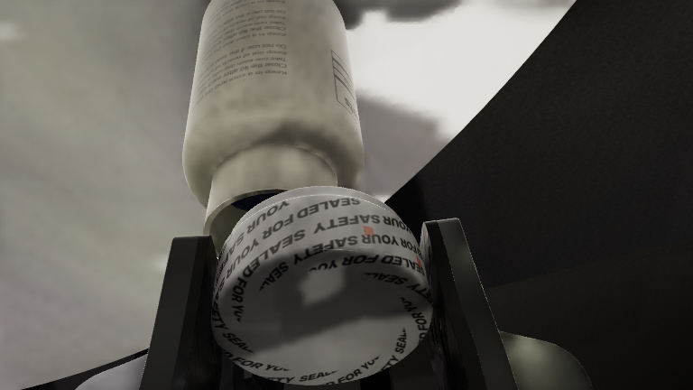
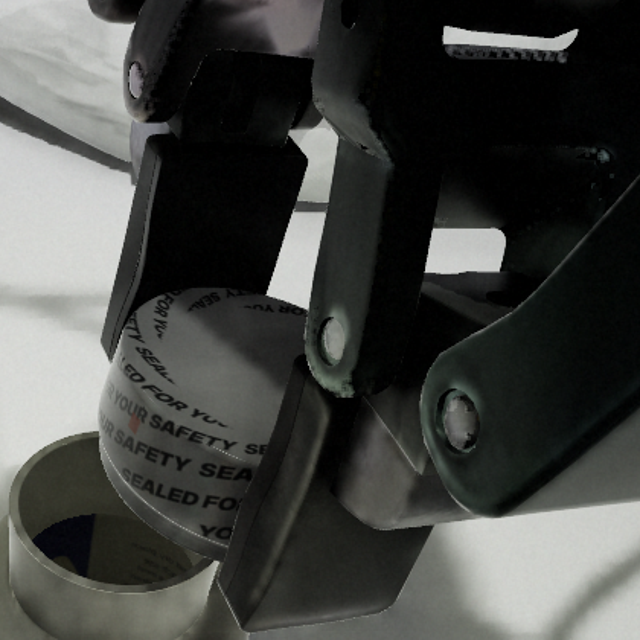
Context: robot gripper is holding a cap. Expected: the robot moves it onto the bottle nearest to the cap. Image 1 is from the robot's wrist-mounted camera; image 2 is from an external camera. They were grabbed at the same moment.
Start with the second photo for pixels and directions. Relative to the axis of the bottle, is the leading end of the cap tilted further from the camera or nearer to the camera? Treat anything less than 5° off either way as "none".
none
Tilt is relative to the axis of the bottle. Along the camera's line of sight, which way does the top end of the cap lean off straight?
Away from the camera
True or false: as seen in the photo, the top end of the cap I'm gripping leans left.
False
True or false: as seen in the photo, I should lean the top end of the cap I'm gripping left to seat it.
True
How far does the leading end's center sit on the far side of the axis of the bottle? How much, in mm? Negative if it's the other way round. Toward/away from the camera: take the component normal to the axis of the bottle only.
-3.3
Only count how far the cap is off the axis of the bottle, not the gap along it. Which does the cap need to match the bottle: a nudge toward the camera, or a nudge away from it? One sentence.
It needs a nudge away from the camera.
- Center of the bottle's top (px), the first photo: x=275, y=236
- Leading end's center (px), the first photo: x=319, y=256
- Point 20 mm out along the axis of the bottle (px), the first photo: x=275, y=313
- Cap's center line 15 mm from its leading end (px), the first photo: x=323, y=315
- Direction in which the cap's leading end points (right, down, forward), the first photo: [-0.09, -0.64, 0.76]
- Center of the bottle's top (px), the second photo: x=119, y=504
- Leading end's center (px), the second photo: x=229, y=470
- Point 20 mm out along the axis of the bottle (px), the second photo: x=135, y=402
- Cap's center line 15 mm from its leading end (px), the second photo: x=264, y=386
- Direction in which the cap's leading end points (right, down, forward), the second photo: [-0.23, 0.81, 0.54]
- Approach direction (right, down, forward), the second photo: [-0.09, 0.80, 0.59]
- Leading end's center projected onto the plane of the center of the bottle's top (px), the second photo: x=213, y=540
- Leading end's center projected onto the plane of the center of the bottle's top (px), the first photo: x=316, y=203
